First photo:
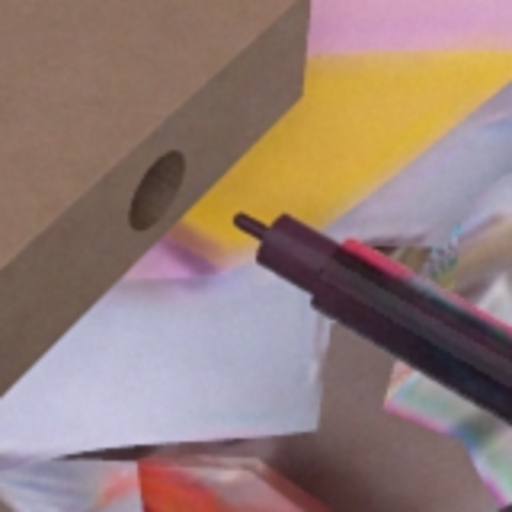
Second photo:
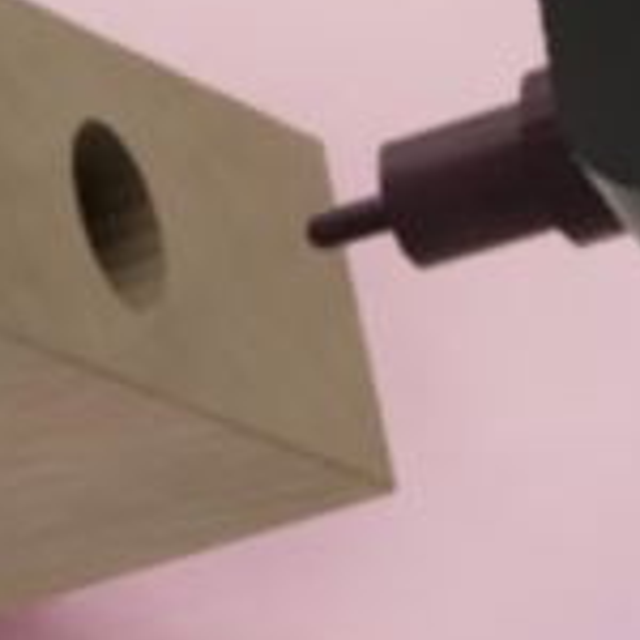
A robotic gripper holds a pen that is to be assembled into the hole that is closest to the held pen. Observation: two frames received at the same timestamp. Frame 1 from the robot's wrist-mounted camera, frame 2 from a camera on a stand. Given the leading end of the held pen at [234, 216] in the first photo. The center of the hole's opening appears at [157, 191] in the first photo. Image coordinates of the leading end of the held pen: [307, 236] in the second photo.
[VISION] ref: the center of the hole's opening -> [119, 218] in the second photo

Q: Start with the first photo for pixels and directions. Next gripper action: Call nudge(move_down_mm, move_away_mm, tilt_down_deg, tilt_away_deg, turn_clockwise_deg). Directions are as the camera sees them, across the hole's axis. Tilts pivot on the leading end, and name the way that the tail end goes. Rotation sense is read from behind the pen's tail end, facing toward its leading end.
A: nudge(2.3, -5.8, -1, 0, 0)
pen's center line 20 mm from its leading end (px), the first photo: [345, 280]
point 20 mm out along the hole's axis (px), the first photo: [267, 253]
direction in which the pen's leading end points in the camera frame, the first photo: [-0.83, -0.43, 0.36]
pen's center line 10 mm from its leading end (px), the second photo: [446, 193]
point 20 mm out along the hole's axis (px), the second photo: [397, 129]
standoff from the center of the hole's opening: 0.010 m
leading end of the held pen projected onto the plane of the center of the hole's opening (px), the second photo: [162, 282]
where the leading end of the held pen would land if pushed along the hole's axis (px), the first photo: [179, 185]
